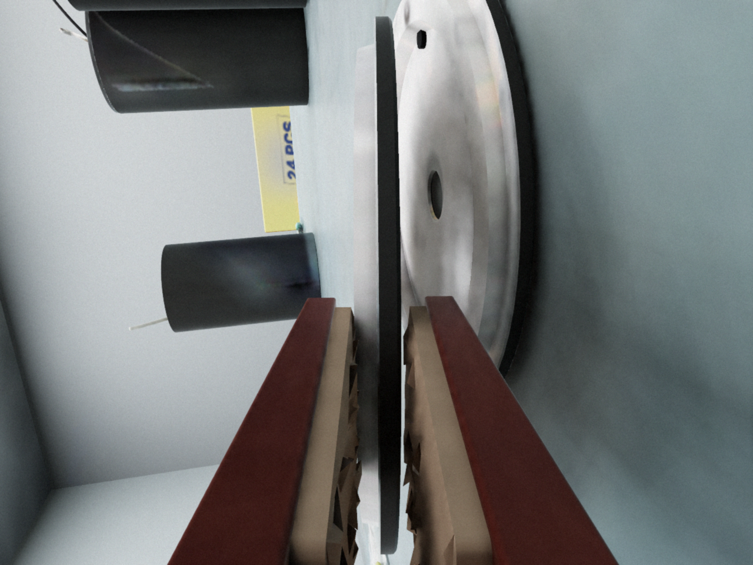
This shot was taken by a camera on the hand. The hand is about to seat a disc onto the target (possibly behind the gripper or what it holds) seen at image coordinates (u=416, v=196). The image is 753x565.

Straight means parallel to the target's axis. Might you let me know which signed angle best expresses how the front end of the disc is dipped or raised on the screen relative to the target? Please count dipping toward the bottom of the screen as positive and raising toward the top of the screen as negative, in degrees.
+4.5°

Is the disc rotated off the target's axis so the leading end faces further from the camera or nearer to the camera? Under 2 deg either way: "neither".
nearer

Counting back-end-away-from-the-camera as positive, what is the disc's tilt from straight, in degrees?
10.0 degrees

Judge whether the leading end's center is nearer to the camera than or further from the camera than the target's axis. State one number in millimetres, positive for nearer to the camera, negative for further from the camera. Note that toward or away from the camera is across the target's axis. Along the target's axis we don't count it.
16.0
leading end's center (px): [390, 284]
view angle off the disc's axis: 88.5 deg
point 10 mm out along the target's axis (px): [372, 200]
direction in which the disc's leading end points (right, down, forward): [1.00, -0.01, 0.00]
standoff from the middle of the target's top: 10.9 mm
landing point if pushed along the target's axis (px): [443, 279]
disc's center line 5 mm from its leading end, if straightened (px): [365, 287]
